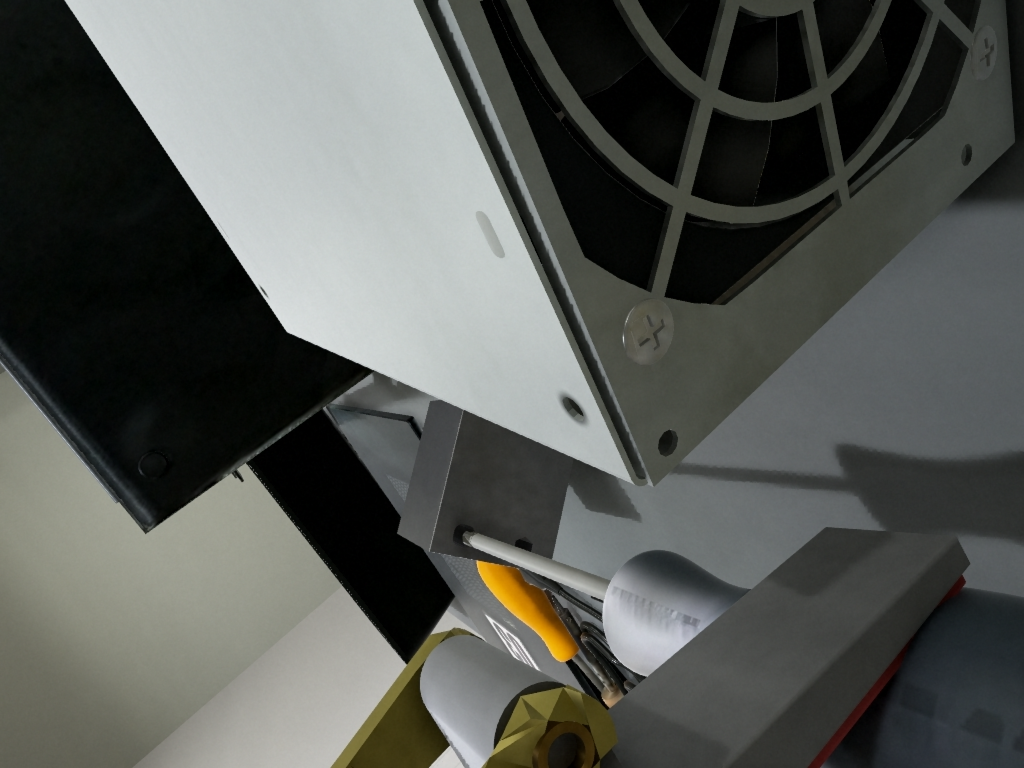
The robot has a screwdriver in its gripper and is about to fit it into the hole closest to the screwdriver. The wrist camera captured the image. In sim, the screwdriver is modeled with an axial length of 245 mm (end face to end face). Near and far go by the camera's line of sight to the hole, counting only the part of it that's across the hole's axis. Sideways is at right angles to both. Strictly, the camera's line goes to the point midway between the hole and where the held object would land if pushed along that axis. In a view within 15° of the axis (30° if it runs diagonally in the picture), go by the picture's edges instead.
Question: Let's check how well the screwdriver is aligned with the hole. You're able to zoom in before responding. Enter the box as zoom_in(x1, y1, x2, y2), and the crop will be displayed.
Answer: zoom_in(420, 480, 520, 580)
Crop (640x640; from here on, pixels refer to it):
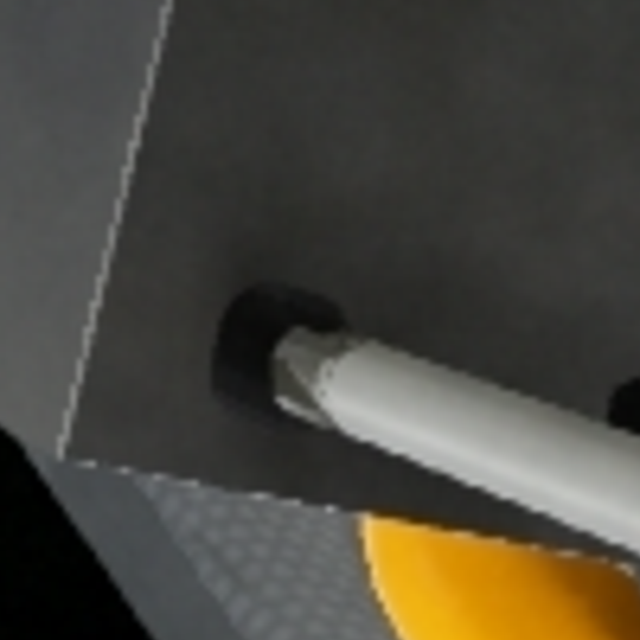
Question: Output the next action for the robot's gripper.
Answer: It's lined up and straight, so push it straight in.
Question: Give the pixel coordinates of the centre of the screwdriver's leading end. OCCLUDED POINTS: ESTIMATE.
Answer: (285, 357)
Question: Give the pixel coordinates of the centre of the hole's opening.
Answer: (280, 358)
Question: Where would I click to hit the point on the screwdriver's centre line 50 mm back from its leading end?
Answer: (622, 487)
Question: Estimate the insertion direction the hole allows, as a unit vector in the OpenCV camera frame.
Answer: [-0.40, 0.05, 0.92]
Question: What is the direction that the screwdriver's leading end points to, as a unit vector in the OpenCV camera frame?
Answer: [-0.42, 0.06, 0.91]
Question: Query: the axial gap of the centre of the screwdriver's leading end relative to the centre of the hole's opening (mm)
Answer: 1.3 mm
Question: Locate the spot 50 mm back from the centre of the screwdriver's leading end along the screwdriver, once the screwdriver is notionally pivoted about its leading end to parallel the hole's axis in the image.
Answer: (606, 496)
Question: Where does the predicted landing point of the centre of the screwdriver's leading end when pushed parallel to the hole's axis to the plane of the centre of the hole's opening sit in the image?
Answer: (278, 354)
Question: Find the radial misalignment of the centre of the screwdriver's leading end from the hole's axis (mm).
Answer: 0.2 mm
